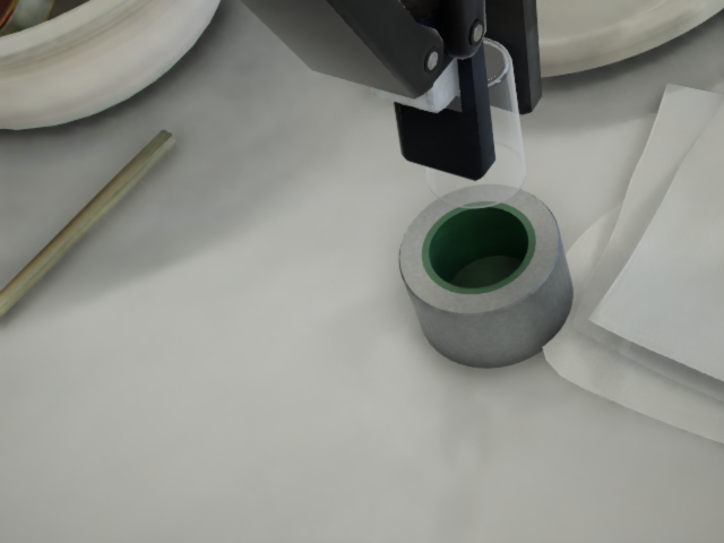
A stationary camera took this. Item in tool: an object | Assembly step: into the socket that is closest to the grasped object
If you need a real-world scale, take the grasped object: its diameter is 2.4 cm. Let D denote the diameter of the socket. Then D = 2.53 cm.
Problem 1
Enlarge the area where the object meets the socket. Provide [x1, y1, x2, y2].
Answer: [390, 60, 630, 300]
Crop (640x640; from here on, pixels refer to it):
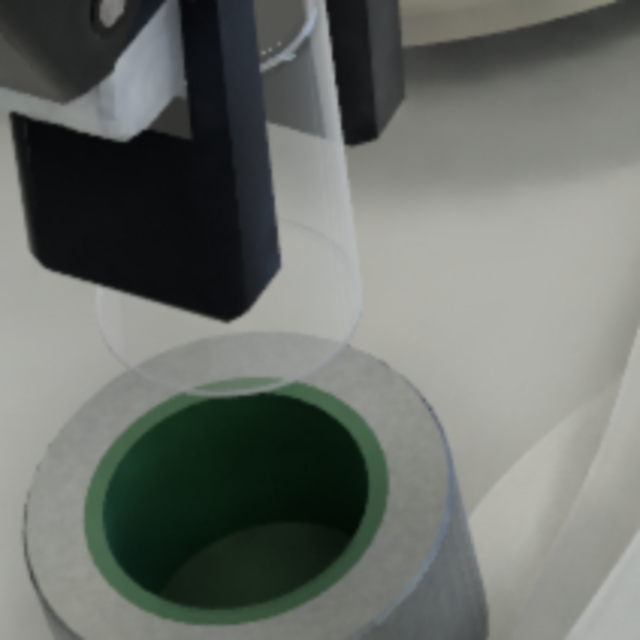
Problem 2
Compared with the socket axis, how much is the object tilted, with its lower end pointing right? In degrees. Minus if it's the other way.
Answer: -8
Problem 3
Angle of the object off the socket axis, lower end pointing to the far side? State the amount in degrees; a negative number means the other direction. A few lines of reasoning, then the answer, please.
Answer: If it were straight, the object would be seen about 41° from end-on
It's seen about 48° from end-on
Its tail end leans 48 - 41 = 7° to the far side, so its lower end points to the near side
Answer: -7
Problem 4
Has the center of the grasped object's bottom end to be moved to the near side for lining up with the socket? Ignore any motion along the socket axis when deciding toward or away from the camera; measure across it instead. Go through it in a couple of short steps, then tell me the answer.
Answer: Lower end at (230, 306), socket at (234, 499)
Gap along the axis ≈ 21.6 mm
Pushed straight in, it lands at (272, 450)
Its miss has a component of 35.7 px to the far side
Scale that way ≈ 8.28 px/mm
Offset = 35.7 / 8.28 = 4.3 mm
Answer: Yes
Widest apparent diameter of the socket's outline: 271 px
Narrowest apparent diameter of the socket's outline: 210 px
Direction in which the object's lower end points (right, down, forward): [0.12, 0.70, 0.70]
